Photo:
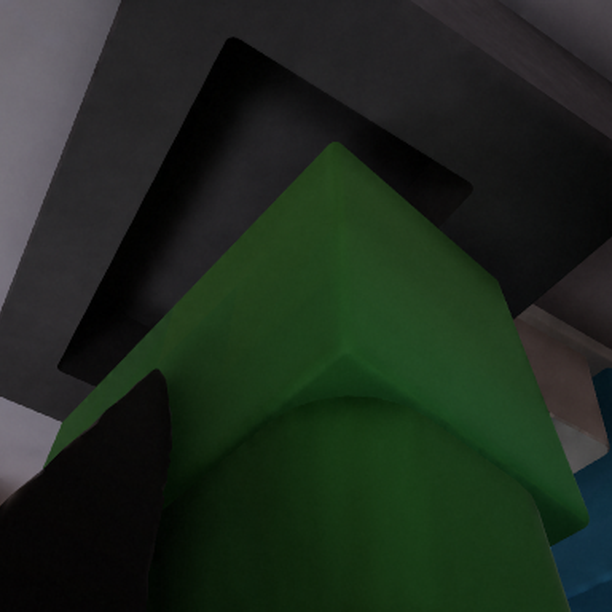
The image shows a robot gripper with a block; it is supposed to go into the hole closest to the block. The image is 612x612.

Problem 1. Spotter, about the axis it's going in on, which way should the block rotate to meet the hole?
Counterclockwise
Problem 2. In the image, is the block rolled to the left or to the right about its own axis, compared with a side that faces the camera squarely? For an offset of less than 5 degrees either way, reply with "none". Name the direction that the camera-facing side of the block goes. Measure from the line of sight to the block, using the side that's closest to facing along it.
Right
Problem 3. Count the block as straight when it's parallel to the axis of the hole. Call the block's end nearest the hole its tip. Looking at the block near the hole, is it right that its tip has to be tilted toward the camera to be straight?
Yes
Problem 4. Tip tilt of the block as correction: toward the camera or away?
As correction, the tip should be tilted 7.7° toward the camera.
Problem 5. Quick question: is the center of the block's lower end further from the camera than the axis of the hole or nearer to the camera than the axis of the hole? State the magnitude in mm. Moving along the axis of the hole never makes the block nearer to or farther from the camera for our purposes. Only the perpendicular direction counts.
5.2 mm further
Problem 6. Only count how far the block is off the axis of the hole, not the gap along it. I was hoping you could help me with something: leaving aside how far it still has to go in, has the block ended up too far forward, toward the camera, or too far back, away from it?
back
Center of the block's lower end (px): [262, 359]
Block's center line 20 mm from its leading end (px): [251, 469]
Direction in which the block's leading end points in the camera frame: [0.01, -0.58, 0.81]
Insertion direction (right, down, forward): [0.11, -0.67, 0.74]
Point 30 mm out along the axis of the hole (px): [181, 471]
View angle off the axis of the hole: 42.8 degrees
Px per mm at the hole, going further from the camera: 5.2
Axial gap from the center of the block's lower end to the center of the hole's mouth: 6.3 mm
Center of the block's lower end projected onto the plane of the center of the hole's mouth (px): [268, 328]
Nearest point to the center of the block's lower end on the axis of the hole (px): [223, 323]
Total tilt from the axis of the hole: 8.6 degrees
